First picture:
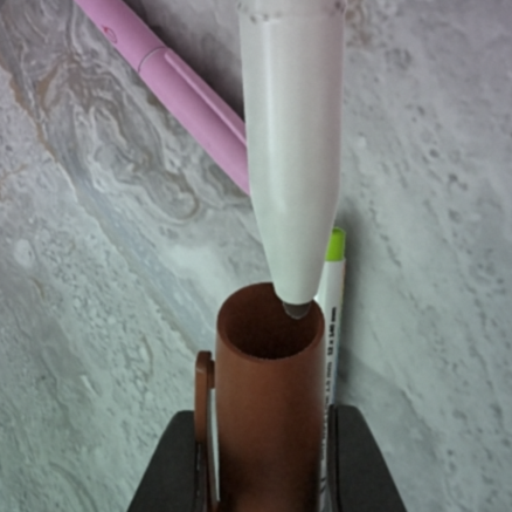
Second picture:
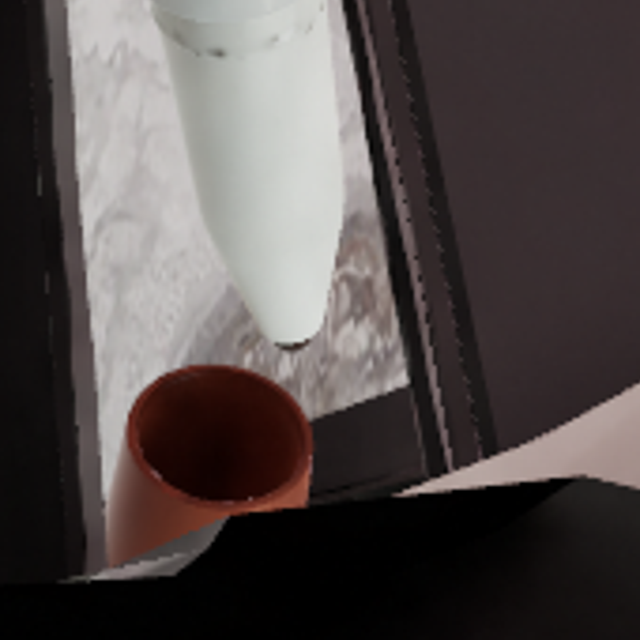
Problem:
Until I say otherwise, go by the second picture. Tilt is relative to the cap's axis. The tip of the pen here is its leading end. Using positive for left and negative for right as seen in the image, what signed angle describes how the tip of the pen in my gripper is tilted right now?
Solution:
-13°
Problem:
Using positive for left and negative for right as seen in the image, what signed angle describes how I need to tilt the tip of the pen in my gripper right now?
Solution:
13°
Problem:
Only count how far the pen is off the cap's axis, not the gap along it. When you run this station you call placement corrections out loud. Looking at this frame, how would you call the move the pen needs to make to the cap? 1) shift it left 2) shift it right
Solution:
1
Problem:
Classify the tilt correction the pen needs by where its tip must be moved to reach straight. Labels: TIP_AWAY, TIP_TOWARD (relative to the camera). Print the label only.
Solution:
TIP_TOWARD
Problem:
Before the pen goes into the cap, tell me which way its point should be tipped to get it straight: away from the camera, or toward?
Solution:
Toward
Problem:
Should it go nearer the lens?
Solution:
Yes
